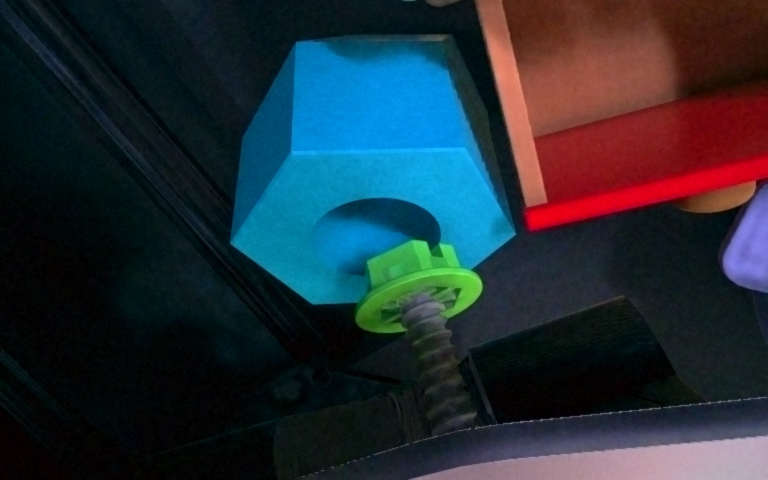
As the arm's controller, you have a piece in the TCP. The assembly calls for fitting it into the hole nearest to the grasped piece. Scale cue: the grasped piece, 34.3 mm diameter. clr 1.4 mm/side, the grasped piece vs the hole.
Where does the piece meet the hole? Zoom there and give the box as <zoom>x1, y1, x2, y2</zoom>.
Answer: <zoom>240, 100, 620, 480</zoom>
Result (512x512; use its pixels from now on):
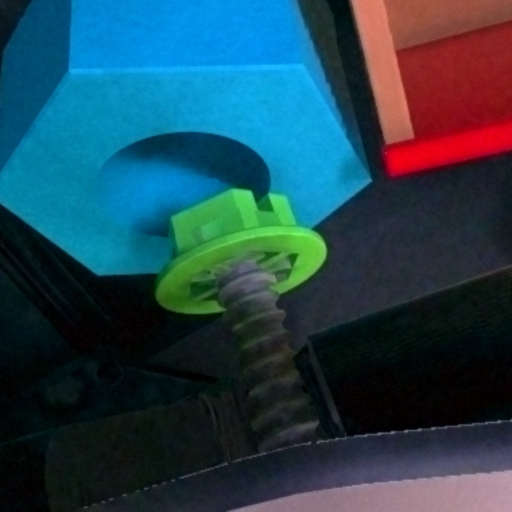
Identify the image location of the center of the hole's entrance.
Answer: (182, 189)
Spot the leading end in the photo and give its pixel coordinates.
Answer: (225, 220)
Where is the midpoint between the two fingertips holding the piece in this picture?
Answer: (280, 386)
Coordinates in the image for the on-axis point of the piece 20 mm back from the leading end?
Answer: (252, 311)
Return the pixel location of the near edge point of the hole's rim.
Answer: (175, 132)
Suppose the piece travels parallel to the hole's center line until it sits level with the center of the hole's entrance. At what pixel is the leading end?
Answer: (220, 182)
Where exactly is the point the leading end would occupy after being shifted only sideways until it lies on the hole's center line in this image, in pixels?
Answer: (185, 227)
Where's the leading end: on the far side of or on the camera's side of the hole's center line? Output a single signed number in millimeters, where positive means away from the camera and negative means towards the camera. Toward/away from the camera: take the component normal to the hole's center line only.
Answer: -1.3
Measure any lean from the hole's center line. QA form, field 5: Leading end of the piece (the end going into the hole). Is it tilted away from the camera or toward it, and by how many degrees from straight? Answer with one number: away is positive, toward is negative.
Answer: -7°
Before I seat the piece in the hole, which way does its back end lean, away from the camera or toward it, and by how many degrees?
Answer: Away from the camera, by 7 degrees.
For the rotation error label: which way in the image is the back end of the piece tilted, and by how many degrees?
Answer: Right, 10°
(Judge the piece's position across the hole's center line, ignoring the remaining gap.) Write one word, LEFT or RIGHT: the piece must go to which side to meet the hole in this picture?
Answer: LEFT
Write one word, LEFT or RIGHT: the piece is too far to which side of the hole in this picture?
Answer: RIGHT
